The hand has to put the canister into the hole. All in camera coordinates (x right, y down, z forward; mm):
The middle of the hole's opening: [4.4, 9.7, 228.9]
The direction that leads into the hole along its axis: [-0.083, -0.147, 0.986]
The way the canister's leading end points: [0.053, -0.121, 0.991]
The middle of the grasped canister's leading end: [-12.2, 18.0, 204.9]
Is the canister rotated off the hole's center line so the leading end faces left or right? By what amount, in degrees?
8° right

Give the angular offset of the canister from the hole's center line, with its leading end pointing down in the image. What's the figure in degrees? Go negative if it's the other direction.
2

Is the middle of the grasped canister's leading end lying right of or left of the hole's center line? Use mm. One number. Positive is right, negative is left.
-19

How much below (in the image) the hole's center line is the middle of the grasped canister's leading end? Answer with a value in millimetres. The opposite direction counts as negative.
5
